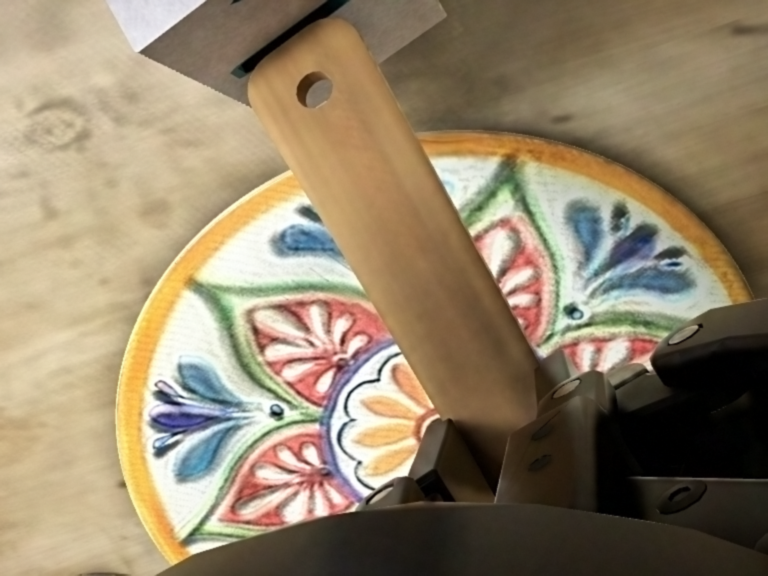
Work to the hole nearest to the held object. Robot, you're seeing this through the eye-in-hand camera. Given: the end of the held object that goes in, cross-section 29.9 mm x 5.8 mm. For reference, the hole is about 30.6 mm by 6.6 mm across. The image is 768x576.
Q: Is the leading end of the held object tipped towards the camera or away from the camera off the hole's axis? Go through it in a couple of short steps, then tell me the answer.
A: Leading end at (291, 45)
50 mm back along its center line: (393, 224)
If it were straight, that would be at (398, 227)
The difference has a component of 4.7 px towards the camera
At about 0.81 px/mm, that's 4.7 / 0.81 = 5.8 mm
Its back end leans asin(5.8 / 50) = 7° that way, so its leading end points away from the camera
Final answer: away
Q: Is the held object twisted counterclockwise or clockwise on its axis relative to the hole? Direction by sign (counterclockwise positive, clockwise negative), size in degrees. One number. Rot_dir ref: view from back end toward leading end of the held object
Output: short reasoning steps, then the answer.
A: Across its leading end, its midline runs from (251, 73) to (331, 16)
Matched to the hole, that would run from (252, 74) to (331, 15)
So it's rolled about 0°
Final answer: 0
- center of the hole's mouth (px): (293, 33)
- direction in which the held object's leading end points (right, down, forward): [-0.47, -0.85, 0.23]
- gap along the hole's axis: 2.1 mm
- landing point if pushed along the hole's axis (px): (286, 37)
